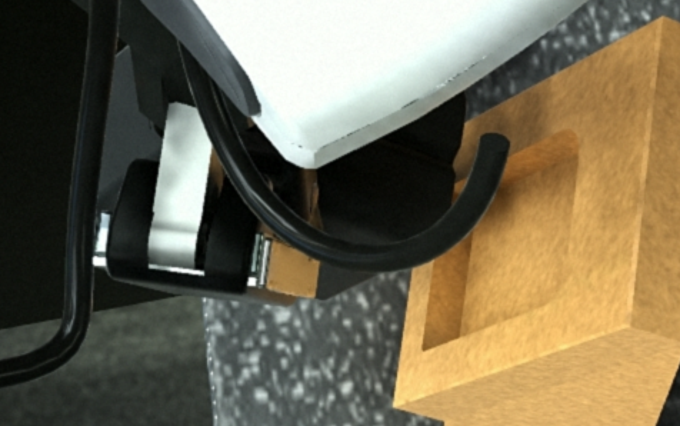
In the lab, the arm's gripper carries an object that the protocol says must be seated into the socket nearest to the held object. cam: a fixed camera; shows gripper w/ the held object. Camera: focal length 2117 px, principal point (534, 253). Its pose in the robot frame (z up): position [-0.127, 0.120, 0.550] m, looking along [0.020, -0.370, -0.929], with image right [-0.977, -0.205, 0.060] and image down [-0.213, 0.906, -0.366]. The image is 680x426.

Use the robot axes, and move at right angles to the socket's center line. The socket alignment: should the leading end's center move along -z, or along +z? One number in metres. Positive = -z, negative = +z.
-0.0119
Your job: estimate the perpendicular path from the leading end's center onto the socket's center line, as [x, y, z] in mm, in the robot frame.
[-7.7, 8.8, 11.9]
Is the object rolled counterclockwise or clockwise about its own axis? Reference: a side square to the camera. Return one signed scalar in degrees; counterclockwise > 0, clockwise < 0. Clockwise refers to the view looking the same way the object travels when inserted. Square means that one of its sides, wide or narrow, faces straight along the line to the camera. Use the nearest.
+23
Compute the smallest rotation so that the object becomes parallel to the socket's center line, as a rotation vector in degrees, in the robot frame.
[-1, -1, 1]
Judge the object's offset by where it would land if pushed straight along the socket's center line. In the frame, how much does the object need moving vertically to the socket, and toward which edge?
2.9 mm, toward the bottom edge
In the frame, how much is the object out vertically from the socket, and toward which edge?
2.9 mm, toward the top edge
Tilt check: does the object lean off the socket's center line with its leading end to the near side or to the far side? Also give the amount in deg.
1 degree to the near side
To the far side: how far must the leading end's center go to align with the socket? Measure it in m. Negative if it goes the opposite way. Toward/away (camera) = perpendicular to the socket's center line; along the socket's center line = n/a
-0.0164
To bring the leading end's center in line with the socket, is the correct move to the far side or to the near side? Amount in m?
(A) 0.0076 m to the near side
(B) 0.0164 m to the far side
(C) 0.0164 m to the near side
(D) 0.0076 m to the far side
C
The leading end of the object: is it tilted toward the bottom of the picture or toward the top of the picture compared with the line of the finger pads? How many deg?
2 degrees up
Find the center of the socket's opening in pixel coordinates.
(499, 240)
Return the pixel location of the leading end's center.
(398, 194)
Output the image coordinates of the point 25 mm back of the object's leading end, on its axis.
(305, 162)
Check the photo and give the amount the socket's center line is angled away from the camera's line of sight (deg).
63
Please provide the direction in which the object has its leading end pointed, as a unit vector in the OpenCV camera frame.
[0.84, 0.29, 0.45]
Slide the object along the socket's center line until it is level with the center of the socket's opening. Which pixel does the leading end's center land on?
(473, 219)
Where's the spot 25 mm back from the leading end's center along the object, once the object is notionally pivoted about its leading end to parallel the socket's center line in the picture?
(305, 164)
